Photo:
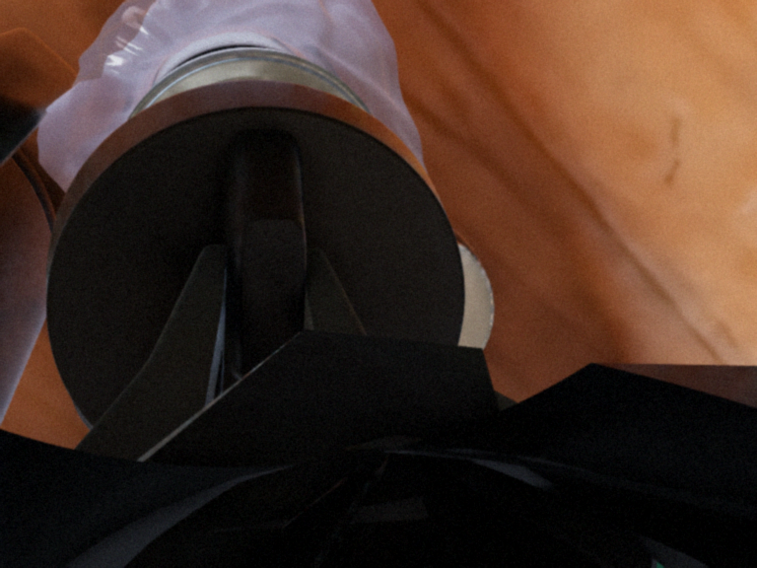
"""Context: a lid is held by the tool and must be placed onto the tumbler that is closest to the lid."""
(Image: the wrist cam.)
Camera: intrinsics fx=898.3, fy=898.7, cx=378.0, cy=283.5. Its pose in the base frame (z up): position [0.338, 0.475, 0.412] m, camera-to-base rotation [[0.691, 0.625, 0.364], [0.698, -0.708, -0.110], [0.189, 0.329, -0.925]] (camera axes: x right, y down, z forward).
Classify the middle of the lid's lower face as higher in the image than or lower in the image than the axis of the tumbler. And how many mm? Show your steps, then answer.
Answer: Leading end at [258, 282], tumbler at [256, 195]
Gap along the axis ≈ 58.0 mm
Pushed straight on, it lands at [242, 205]
Its miss has a component of 9.5 px toward the bottom of the picture
Scale that way ≈ 3.97 px/mm
Offset = 9.5 / 3.97 = 2.4 mm
Final answer: lower, 2.4 mm
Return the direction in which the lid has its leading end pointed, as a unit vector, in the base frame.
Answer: [-0.01, 0.00, -1.00]
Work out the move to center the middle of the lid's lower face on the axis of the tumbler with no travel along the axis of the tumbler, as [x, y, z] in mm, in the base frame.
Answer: [0.6, 4.0, 0.0]
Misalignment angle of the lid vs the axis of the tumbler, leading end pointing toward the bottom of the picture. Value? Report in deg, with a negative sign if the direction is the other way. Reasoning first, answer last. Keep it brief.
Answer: Leading end at [258, 282]
30 mm back along its center line: [271, 347]
If it were straight, that would be at [270, 346]
The difference has a component of 1.2 px toward the bottom of the picture
At about 5.92 px/mm, that's 1.2 / 5.92 = 0.2 mm
Its tail end leans asin(0.2 / 30) = 0° that way
Final answer: 0
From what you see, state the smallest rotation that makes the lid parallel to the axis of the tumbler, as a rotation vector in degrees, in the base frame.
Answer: [0, 0, 0]
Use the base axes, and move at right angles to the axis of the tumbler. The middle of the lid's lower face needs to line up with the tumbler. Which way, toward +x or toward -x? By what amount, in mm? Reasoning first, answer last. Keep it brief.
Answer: Move to the right ≈ 3.3 mm, along [0.70, 0.71, 0.00]
Move toward the bottom of the picture ≈ -2.4 mm, along [0.71, -0.70, 0.00]
x: 3.3 × 0.7 + -2.4 × 0.71 = 0.6 mm
Final answer: +x, 0.6 mm
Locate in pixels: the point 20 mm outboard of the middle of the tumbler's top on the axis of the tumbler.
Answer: [261, 216]
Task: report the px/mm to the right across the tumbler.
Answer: 4.1
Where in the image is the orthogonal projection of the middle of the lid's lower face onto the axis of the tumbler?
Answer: [275, 269]
